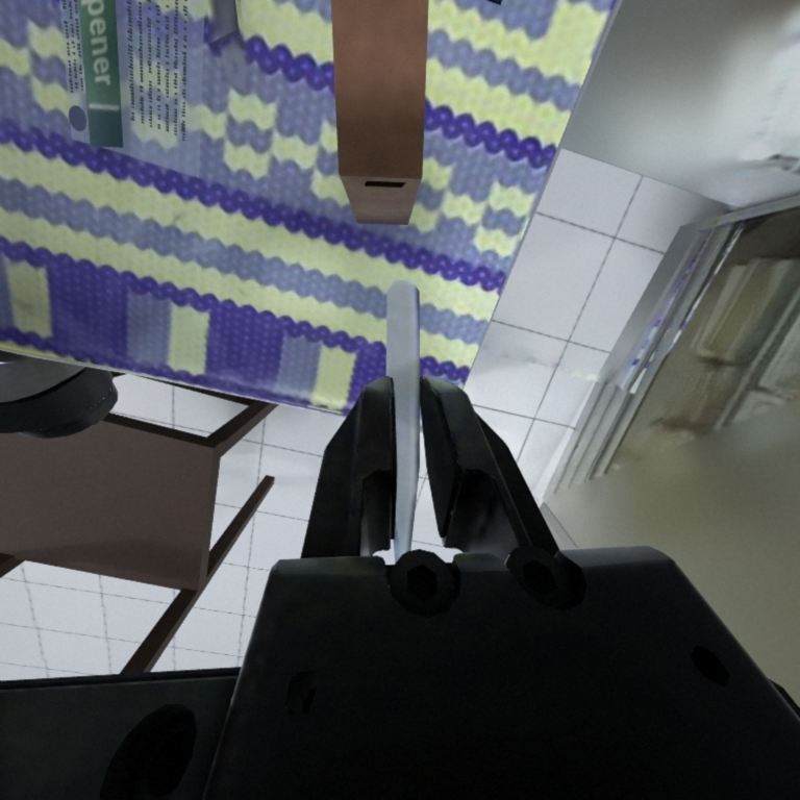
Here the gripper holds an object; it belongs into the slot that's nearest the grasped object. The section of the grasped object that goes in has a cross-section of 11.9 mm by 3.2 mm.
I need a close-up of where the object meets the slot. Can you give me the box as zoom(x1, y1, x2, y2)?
zoom(260, 70, 600, 410)
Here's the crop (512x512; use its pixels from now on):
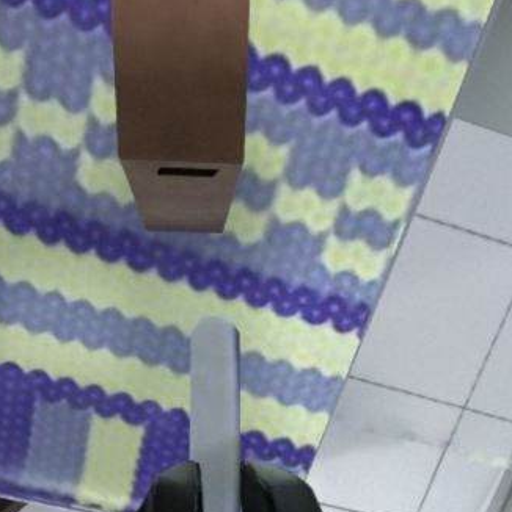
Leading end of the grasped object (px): (215, 316)
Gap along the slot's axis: 29 mm
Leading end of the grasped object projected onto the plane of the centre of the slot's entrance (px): (218, 160)
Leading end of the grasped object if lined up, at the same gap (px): (187, 318)

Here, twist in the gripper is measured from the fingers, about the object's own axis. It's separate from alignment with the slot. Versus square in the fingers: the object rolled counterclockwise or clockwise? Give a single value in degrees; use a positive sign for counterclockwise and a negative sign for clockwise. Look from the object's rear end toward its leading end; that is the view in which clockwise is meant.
3

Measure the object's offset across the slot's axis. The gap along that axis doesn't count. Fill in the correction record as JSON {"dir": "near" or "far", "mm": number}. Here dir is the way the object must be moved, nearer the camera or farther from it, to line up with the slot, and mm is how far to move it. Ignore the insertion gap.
{"dir": "far", "mm": 7}

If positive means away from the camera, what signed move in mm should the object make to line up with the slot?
+7 mm

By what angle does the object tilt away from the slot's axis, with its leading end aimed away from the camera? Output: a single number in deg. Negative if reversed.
10

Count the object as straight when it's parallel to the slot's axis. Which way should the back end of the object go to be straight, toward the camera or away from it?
Away from the camera, by 10°.

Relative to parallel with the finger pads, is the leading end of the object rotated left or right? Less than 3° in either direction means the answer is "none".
none

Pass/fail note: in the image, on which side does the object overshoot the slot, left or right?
Right

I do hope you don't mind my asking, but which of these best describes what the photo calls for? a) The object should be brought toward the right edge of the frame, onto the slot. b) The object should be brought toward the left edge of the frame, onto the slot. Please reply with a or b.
b

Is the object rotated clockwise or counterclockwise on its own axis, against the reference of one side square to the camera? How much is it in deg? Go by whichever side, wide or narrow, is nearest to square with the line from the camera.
1° clockwise
